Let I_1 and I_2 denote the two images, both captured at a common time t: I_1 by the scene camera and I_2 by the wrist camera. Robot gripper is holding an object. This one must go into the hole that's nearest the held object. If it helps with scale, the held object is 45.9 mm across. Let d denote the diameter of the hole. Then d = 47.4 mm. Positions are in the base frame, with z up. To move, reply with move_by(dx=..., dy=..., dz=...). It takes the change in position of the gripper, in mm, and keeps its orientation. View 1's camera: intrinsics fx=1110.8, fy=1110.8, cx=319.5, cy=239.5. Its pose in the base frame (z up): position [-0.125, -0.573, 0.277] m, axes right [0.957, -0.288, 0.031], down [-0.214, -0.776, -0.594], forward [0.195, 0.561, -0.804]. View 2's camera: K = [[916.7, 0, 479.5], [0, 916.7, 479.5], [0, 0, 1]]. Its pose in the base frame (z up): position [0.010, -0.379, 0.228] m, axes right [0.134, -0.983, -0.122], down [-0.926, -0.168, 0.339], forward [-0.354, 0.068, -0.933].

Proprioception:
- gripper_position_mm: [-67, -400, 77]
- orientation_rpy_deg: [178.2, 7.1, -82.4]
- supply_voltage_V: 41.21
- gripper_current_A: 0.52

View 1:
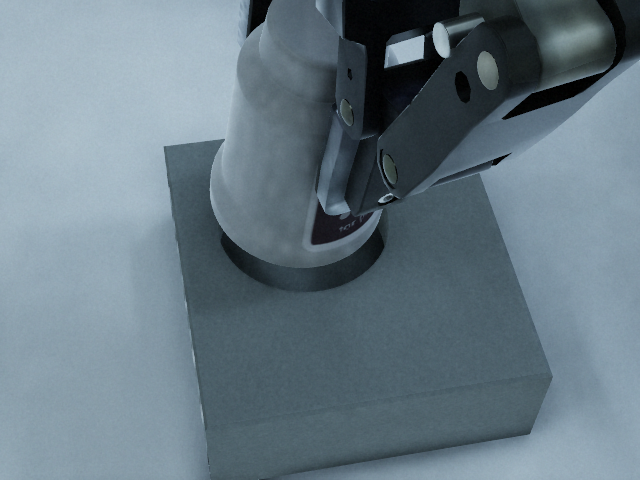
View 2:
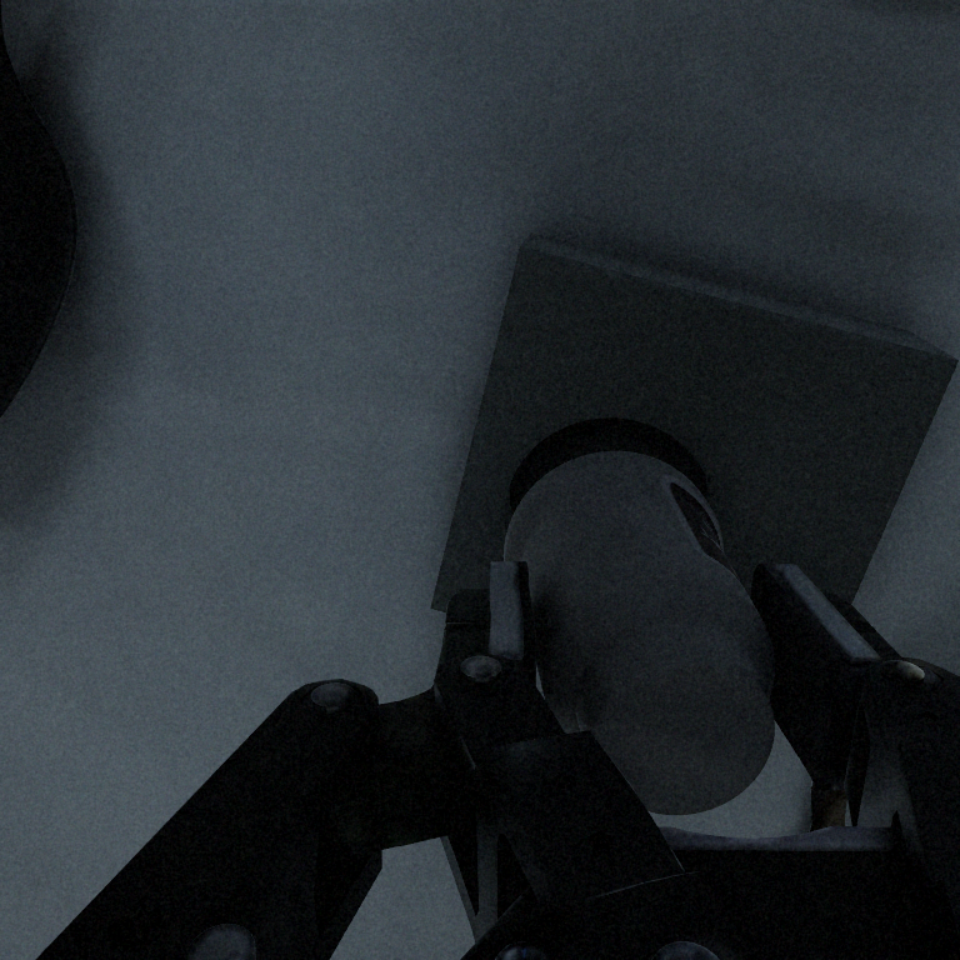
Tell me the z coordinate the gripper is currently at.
77
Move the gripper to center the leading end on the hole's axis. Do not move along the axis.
move_by(dx=2, dy=1, dz=0)
